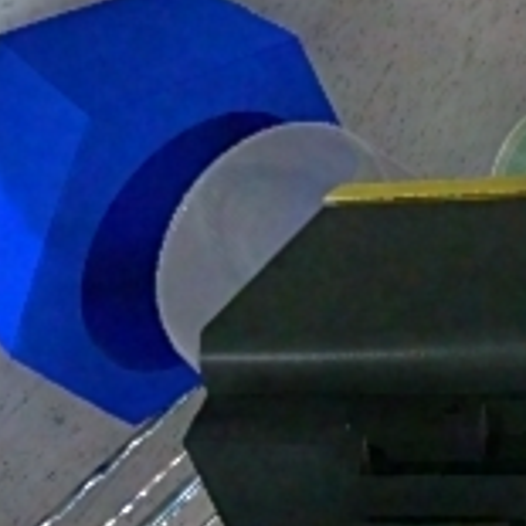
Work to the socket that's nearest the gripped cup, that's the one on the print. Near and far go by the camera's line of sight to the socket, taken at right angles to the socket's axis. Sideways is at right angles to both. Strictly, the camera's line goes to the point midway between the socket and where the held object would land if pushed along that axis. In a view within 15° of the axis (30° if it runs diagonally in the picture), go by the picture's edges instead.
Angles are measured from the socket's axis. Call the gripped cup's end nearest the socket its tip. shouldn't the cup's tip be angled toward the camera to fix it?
yes

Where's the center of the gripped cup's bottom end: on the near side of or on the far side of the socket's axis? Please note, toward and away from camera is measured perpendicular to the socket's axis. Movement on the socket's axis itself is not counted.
Far side

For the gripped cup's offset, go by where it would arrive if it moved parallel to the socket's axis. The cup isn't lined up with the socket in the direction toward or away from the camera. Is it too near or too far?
Too far
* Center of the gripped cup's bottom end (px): [284, 257]
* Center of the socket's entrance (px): [206, 248]
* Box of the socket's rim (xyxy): [80, 111, 312, 371]
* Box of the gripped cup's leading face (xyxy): [155, 120, 393, 380]
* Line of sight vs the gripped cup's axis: 43 deg
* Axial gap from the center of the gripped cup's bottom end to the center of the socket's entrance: 11.8 mm
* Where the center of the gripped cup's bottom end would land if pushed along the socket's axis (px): [254, 235]
